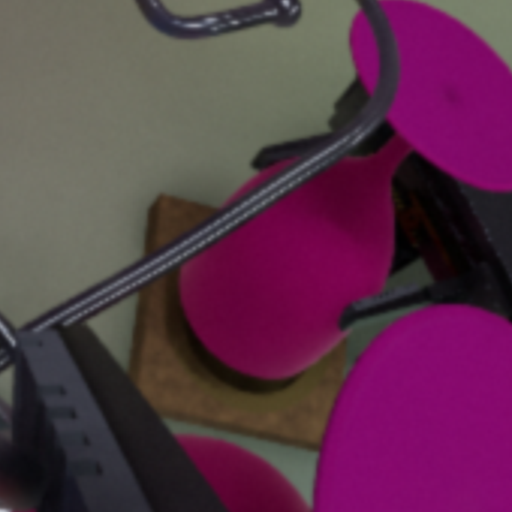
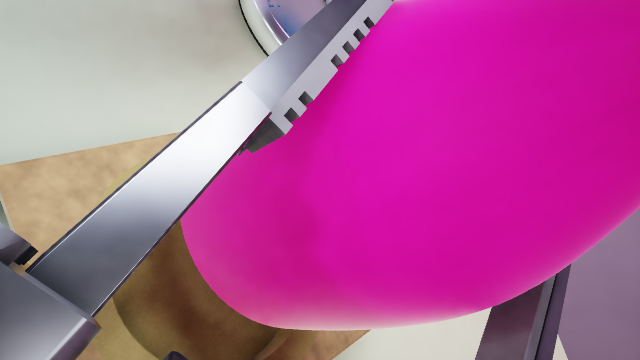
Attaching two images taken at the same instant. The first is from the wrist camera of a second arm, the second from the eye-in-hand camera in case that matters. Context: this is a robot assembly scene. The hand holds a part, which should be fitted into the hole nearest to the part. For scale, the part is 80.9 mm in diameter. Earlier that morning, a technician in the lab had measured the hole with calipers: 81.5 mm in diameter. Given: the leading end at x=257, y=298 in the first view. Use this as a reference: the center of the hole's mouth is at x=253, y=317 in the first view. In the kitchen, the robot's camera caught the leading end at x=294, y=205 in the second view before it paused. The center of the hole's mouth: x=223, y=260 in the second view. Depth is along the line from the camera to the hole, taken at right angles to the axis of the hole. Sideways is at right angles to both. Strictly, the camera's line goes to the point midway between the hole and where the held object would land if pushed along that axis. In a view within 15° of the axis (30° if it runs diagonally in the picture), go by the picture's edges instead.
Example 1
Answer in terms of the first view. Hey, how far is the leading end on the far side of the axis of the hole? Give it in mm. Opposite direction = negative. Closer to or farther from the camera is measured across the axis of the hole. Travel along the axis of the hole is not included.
-14.3
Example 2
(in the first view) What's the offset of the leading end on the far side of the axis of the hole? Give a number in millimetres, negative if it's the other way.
-14.3
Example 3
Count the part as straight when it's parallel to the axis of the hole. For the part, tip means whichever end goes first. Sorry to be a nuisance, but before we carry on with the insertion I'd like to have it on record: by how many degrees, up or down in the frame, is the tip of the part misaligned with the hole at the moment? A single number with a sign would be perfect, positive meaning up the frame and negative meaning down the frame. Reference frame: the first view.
-7°
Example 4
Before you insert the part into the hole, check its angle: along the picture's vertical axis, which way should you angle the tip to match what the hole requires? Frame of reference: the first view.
Up
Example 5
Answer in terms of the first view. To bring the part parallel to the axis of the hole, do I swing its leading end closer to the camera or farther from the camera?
farther
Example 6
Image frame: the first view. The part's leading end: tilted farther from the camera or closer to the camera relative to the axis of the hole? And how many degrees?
closer, 6°
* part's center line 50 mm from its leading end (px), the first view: x=302, y=251
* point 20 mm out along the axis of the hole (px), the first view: x=268, y=307
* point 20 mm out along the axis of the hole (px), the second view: x=242, y=247
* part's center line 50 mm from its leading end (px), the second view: x=402, y=165
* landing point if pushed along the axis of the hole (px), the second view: x=249, y=237
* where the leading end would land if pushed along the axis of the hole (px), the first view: x=226, y=318
